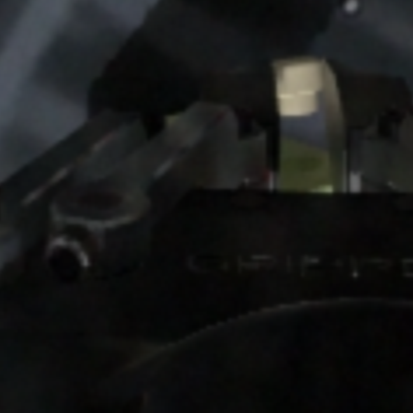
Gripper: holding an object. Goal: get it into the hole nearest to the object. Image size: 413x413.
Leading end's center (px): (299, 111)
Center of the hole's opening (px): (293, 165)
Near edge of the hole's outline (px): (294, 173)
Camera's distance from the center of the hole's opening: 24.4 cm
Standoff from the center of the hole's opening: 12 mm
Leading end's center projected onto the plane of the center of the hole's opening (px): (307, 173)
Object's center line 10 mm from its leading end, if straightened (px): (292, 61)
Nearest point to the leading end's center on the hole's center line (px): (285, 105)
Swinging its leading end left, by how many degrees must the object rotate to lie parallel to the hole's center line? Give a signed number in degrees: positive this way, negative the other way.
-1
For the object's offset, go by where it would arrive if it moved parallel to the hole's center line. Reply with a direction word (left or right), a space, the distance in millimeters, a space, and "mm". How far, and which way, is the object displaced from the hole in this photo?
right 3 mm
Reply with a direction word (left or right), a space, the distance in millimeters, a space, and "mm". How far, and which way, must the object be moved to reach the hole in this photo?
left 3 mm
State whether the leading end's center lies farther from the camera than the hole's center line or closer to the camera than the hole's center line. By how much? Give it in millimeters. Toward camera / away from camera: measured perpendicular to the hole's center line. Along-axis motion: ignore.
Unclear from this view: probably between 11 mm closer and 2 mm farther. A closer look or another angle would help.
